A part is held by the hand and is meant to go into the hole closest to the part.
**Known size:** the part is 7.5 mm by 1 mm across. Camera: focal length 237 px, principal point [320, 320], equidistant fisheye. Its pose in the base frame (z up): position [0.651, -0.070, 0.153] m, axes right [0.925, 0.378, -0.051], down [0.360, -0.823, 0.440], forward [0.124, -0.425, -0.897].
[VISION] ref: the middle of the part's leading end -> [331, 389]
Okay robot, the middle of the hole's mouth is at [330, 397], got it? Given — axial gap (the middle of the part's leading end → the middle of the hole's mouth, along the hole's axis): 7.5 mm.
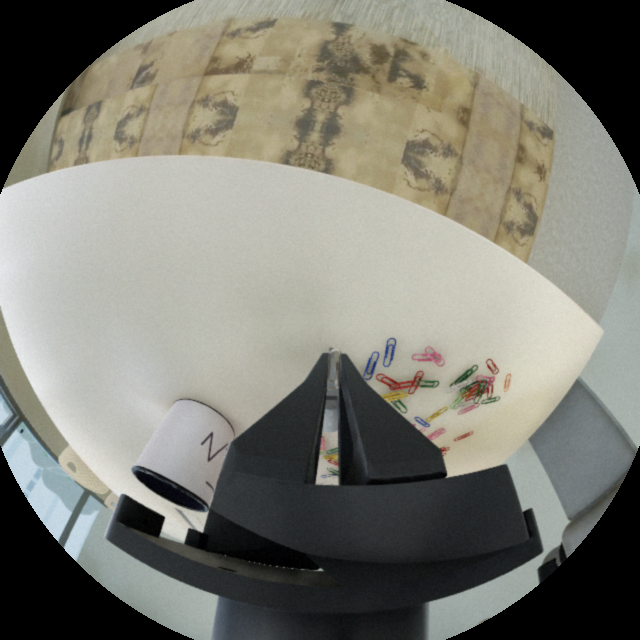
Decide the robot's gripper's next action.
Roll the part 15° clockwise, as seen from its tail end. Then slide it straight in.

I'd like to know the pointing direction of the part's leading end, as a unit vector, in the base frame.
[0.35, -0.94, 0.00]

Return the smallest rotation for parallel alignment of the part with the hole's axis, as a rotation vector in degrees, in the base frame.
[0, 0, 1]

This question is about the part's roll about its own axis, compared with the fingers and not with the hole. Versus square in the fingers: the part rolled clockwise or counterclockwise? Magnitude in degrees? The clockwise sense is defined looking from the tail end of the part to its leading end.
Counterclockwise, 15°

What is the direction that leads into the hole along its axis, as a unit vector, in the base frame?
[0.36, -0.93, 0.00]

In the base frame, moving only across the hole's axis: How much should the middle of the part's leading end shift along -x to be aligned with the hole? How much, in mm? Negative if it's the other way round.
0.2
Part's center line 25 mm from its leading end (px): [334, 352]
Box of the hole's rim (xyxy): [321, 395, 339, 400]
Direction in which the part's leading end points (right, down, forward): [-0.03, 0.89, 0.45]
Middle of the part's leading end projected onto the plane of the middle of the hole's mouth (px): [330, 398]
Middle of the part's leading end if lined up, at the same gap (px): [331, 388]
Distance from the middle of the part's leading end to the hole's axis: 0.8 mm
